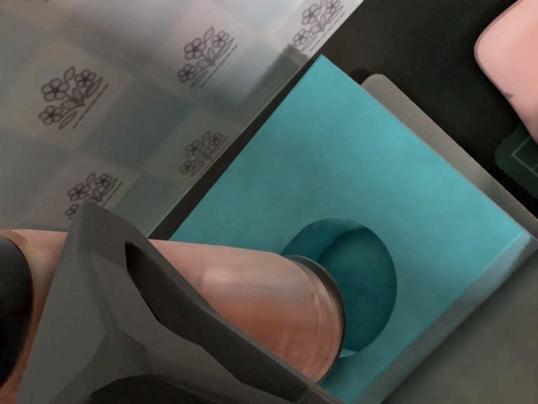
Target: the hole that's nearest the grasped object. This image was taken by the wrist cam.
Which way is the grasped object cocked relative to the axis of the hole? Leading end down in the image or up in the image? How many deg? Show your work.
Leading end at [287, 323]
50 mm back along its center line: [194, 321]
If it were straight, that would be at [202, 327]
The difference has a component of 5.9 px up in the image
At about 3.66 px/mm, that's 5.9 / 3.66 = 1.6 mm
Its back end leans asin(1.6 / 50) = 2° that way, so its leading end points down in the image
Answer: 2° down

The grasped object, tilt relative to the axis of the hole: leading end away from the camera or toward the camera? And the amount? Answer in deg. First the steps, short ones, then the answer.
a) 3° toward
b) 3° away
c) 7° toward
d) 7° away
Leading end at [287, 323]
50 mm back along its center line: [194, 321]
If it were straight, that would be at [202, 327]
The difference has a component of 8.5 px away from the camera
At about 2.93 px/mm, that's 8.5 / 2.93 = 2.9 mm
Its back end leans asin(2.9 / 50) = 3° that way, so its leading end points toward the camera
Answer: a

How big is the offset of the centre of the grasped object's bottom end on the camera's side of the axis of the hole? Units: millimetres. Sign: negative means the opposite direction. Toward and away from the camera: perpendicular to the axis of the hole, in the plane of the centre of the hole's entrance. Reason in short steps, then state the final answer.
Leading end at [287, 323], hole at [329, 286]
Gap along the axis ≈ 9.3 mm
Pushed straight in, it lands at [299, 323]
Its miss has a component of 30.5 px away from the camera
Scale that way ≈ 2.55 px/mm
Offset = 30.5 / 2.55 = 12.0 mm
Answer: -12.0
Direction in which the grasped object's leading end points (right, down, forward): [0.54, 0.17, 0.82]
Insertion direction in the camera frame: [0.49, 0.14, 0.86]
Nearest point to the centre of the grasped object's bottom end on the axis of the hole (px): [318, 286]
